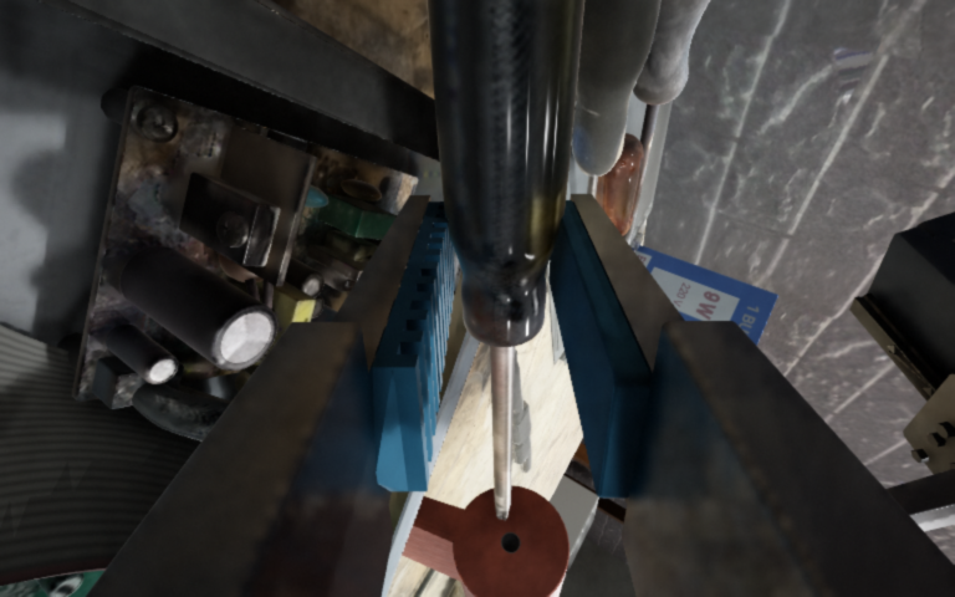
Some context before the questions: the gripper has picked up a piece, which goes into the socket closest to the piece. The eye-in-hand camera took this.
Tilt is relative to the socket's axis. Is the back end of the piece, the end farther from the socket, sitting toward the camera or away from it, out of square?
Away from it

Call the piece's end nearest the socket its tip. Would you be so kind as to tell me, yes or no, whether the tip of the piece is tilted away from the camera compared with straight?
No

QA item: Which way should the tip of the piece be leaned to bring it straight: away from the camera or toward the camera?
The tip should be leaned 3° away from the camera.

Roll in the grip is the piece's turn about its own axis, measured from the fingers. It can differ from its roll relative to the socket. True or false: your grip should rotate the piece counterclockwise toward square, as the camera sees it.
True

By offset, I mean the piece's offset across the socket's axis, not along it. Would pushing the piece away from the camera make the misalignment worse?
Yes

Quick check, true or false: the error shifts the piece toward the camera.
False

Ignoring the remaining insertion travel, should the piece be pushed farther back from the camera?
No.

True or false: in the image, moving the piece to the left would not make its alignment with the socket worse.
False

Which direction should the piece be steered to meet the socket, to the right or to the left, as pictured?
It should be steered to the right.

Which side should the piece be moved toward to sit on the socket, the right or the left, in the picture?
right
